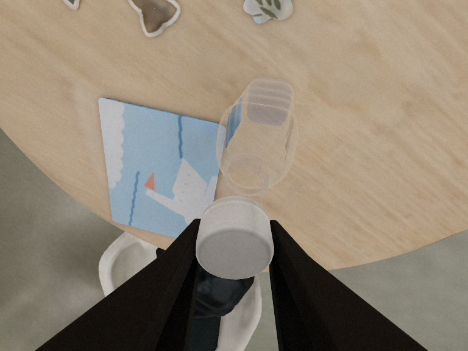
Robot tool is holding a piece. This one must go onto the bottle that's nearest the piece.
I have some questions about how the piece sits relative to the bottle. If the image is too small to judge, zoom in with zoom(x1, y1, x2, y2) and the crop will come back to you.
zoom(150, 160, 300, 310)
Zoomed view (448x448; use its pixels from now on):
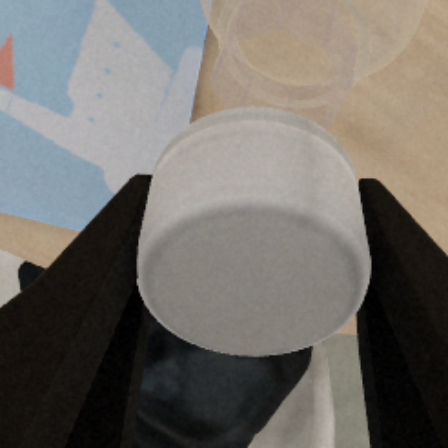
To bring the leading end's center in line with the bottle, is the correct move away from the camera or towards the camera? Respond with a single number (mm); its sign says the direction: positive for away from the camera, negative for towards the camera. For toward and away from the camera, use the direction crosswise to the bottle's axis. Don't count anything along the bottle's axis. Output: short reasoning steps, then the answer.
Leading end at x=254, y=180, bottle at x=278, y=84
Gap along the axis ≈ 24.9 mm
Pushed straight on, it lands at x=278, y=93
Its miss has a component of 8.6 px away from the camera
Scale that way ≈ 4.31 px/mm
Offset = 8.6 / 4.31 = 2.0 mm
Final answer: -2.0
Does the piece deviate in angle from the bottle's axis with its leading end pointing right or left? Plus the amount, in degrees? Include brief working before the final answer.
Leading end at x=254, y=180
20 mm back along its center line: x=252, y=279
If it were straight, that would be at x=227, y=276
The difference has a component of 24.6 px right
At about 7.31 px/mm, that's 24.6 / 7.31 = 3.4 mm
Its tail end leans asin(3.4 / 20) = 10° that way, so its leading end points left
Final answer: 10 degrees left
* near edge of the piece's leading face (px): x=275, y=102
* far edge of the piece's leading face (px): x=235, y=247
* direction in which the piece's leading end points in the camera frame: [0.02, -0.51, 0.86]
